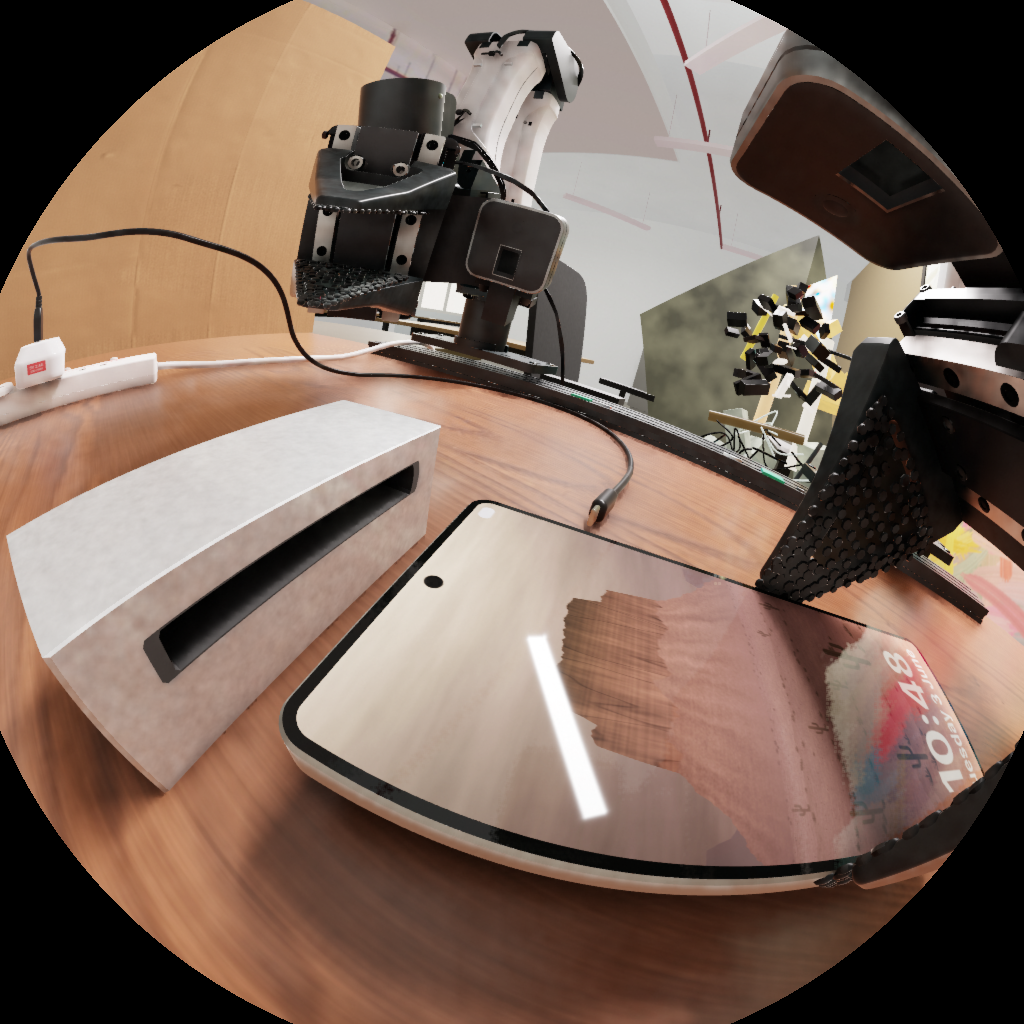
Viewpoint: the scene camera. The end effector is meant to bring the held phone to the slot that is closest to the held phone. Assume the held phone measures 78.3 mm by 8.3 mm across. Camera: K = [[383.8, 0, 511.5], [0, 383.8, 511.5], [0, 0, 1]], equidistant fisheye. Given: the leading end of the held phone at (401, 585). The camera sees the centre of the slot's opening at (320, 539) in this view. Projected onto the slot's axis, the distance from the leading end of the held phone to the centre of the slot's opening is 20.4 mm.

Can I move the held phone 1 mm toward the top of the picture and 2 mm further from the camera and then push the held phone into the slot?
Not yet. That move goes the wrong way. Move the held phone 1 mm toward the top of the picture and 2 mm nearer to the camera. Then push it straight in.
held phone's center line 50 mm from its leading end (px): (653, 674)
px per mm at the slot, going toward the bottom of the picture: 4.8
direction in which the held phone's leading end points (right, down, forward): [-0.94, -0.31, 0.16]
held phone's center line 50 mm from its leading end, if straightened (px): (653, 677)
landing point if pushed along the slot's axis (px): (321, 547)
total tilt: 1°
